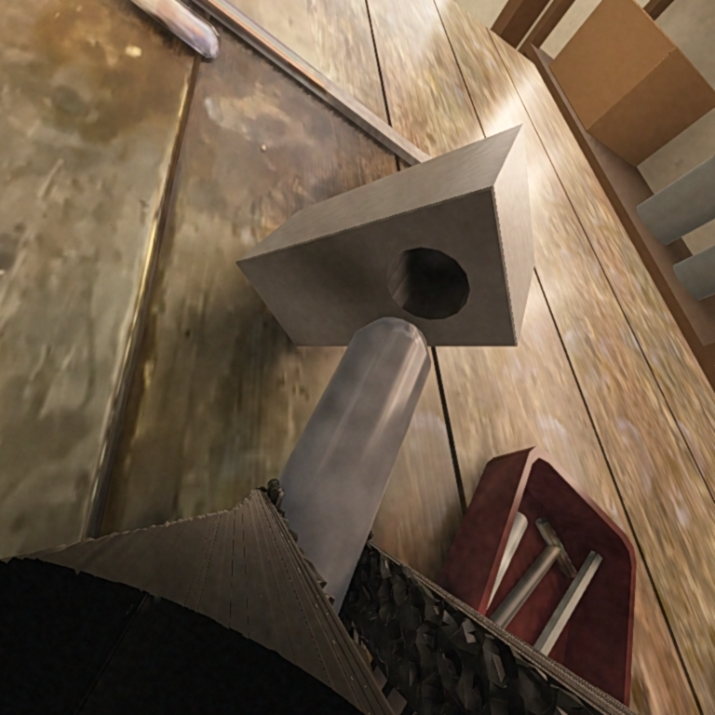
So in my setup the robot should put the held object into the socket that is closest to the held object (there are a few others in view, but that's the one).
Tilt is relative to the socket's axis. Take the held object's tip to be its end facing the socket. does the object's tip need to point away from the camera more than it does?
yes
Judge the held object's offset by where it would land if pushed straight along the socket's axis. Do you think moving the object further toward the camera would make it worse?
No
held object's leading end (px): (400, 332)
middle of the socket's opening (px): (425, 286)
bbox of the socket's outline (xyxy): [386, 248, 468, 319]
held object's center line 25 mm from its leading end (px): (366, 406)
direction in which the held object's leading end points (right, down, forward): [0.41, -0.82, 0.41]
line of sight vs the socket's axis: 38.9°
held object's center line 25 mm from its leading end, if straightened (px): (364, 398)
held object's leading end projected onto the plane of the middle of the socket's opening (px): (414, 305)
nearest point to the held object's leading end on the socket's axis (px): (411, 313)
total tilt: 10.7°
